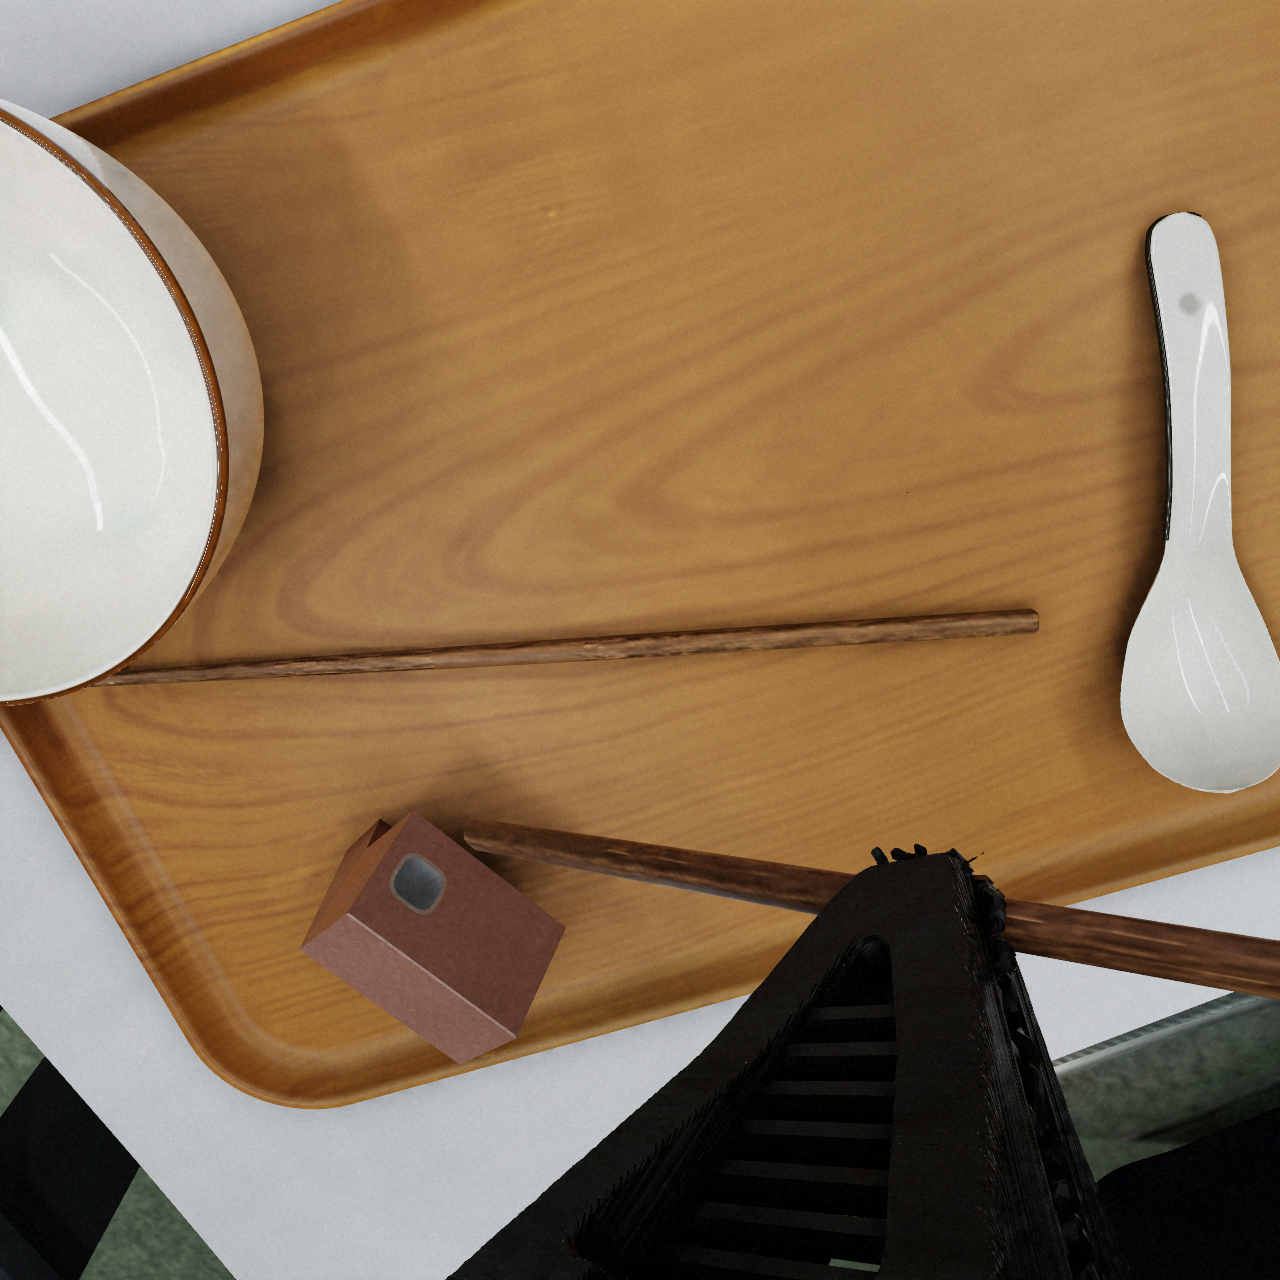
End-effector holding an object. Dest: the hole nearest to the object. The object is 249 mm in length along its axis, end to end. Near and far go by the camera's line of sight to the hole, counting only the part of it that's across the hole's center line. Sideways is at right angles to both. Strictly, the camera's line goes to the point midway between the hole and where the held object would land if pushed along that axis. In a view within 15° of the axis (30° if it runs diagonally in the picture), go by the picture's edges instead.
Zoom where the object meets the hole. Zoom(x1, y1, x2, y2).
zoom(310, 710, 570, 970)
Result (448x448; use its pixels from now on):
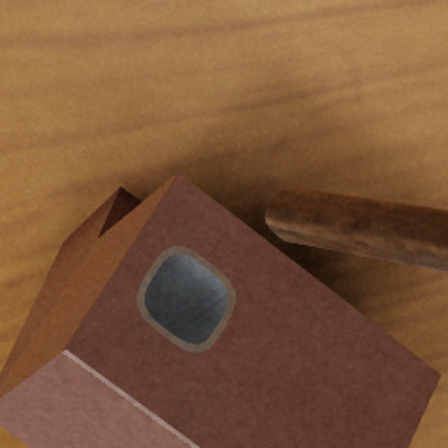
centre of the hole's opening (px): (187, 298)
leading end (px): (285, 213)
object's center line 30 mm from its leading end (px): (410, 234)
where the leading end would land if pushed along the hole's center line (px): (172, 296)
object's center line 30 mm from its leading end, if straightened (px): (413, 119)
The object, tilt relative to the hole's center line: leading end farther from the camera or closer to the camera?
farther
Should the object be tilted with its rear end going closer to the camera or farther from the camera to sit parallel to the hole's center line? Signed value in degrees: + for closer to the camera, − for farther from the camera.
-16
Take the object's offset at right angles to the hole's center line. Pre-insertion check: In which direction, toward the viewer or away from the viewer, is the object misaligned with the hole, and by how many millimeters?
Toward the viewer, 1.6 mm
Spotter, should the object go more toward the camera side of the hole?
No
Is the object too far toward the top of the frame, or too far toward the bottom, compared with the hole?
Too far toward the top
